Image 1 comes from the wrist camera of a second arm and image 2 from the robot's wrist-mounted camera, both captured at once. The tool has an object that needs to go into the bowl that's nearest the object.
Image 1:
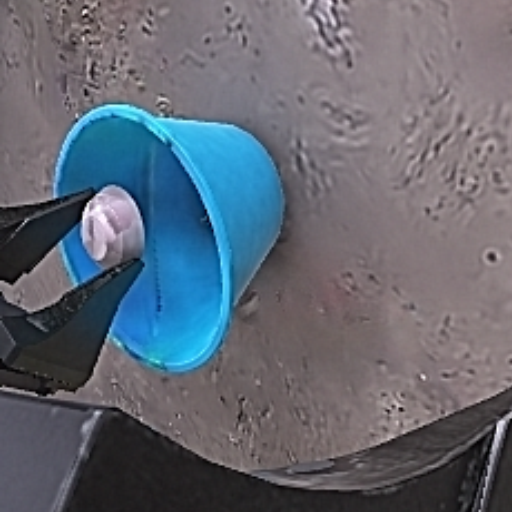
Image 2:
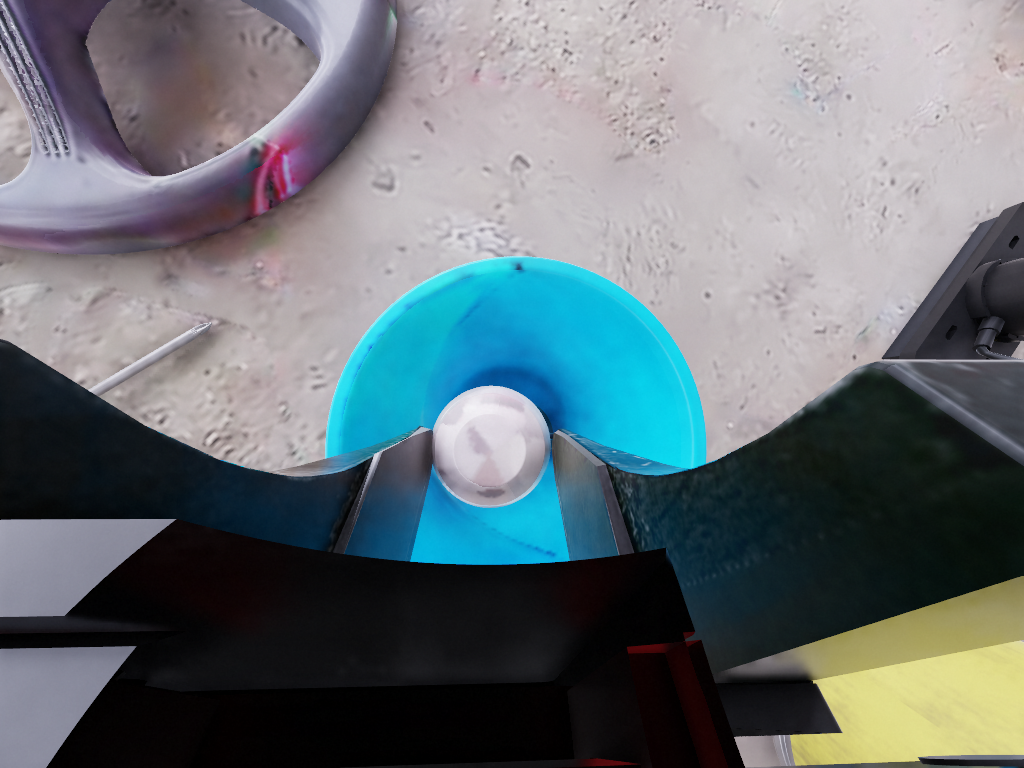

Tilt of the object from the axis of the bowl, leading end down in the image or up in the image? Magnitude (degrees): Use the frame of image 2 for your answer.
2 deg down
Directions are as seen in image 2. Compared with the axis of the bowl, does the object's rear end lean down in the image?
No
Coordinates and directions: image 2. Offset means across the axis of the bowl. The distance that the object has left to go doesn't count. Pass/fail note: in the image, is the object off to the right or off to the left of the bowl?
Off to the left
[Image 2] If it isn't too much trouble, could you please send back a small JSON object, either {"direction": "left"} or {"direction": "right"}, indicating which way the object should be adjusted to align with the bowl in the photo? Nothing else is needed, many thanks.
{"direction": "right"}
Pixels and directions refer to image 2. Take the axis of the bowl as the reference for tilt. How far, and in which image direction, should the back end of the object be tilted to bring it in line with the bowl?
4° to the right
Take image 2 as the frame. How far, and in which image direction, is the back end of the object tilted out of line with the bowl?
4° to the left
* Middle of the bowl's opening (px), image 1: [148, 237]
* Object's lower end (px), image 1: [119, 227]
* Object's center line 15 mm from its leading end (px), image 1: [101, 234]
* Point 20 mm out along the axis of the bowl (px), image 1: [127, 249]
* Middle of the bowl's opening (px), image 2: [523, 439]
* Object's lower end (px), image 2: [491, 445]
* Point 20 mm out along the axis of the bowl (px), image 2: [530, 443]
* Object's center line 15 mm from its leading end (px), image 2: [490, 448]
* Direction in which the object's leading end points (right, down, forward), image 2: [-0.04, 0.12, 0.99]
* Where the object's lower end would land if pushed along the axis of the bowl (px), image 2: [489, 442]
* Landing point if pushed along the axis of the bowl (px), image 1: [132, 220]
